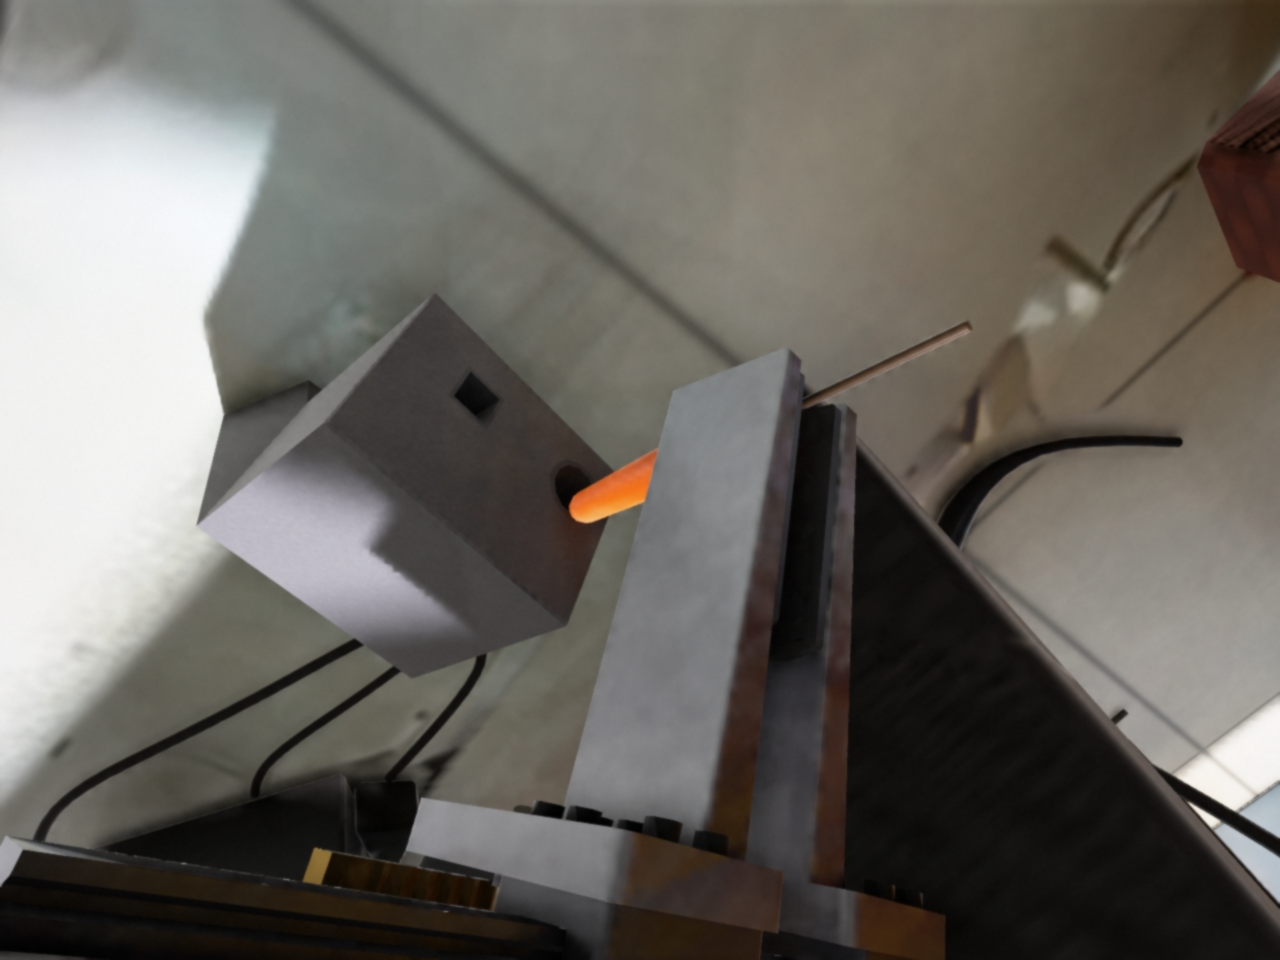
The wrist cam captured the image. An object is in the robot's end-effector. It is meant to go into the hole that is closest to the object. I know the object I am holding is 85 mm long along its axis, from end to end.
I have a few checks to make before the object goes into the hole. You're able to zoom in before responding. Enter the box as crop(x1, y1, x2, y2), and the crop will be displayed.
crop(500, 430, 680, 610)
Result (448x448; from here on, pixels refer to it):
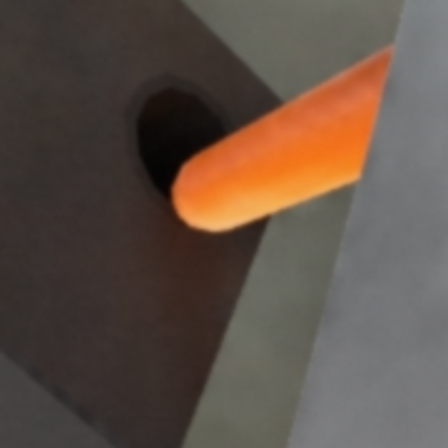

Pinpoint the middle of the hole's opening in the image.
[188, 151]

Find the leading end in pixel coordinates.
[193, 201]

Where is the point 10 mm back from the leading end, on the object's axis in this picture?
[276, 162]

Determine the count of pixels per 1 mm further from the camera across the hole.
7.5

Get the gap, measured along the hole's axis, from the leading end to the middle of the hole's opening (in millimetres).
1.8

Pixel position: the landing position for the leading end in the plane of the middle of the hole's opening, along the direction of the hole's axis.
[179, 207]

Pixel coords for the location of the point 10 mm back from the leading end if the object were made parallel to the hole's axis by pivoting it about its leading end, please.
[275, 162]

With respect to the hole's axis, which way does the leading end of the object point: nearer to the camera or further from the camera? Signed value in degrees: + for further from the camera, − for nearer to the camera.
0

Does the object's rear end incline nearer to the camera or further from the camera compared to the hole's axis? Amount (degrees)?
0°

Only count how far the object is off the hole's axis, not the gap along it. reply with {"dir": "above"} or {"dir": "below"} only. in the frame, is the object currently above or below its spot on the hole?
{"dir": "below"}

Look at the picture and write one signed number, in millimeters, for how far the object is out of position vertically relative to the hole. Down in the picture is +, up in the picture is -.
+4.1 mm

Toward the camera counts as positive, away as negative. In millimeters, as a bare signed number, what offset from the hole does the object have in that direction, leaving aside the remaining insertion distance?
4.2

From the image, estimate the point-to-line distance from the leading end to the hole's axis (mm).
5.8

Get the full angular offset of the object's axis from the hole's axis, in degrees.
0
